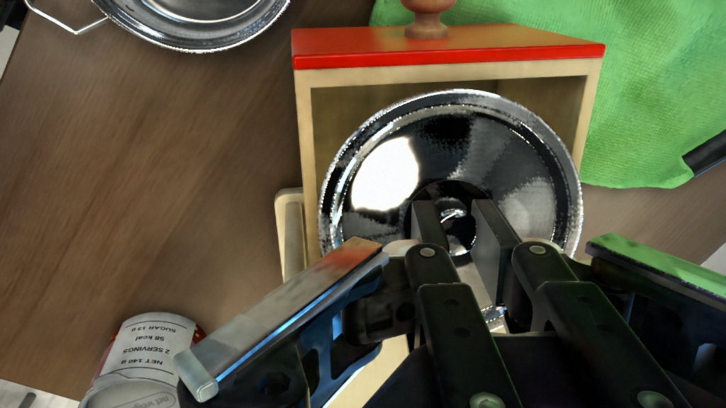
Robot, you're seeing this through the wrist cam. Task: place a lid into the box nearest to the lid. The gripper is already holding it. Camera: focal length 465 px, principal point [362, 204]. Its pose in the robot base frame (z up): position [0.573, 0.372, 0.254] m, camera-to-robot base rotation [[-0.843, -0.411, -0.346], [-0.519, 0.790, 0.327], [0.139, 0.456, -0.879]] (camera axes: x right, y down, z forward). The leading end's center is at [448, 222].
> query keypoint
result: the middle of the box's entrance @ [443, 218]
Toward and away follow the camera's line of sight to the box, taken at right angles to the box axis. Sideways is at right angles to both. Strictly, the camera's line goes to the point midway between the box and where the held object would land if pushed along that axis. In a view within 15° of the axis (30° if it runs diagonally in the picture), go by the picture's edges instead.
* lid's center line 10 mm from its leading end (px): [453, 231]
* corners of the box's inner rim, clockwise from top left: [309, 87], [588, 74], [538, 312], [325, 335]
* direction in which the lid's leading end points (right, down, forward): [0.00, -0.30, 0.96]
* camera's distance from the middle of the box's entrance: 19.5 cm
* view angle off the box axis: 34.1°
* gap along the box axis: 14 mm
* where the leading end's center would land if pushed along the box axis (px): [437, 204]

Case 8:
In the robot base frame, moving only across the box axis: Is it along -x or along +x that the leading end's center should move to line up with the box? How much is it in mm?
6 mm -x

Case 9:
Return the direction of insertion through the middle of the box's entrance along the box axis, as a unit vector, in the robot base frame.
[0.00, 0.00, -1.00]

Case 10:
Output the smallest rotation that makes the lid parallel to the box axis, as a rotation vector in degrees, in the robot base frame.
[-5, -12, 0]

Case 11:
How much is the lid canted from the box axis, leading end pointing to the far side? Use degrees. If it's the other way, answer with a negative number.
12.8

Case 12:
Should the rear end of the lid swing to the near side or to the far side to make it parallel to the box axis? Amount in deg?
12.8° to the far side

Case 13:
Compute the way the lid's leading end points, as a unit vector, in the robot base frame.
[-0.21, 0.08, -0.98]

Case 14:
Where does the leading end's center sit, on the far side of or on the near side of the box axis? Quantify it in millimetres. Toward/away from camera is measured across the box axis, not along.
7 mm to the near side

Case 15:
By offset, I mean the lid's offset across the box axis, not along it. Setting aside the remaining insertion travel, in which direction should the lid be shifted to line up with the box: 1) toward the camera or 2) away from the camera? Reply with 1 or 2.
2

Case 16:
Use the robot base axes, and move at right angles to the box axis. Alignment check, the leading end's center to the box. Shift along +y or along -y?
+y

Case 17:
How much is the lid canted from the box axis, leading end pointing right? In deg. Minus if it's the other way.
1.3
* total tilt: 12.8°
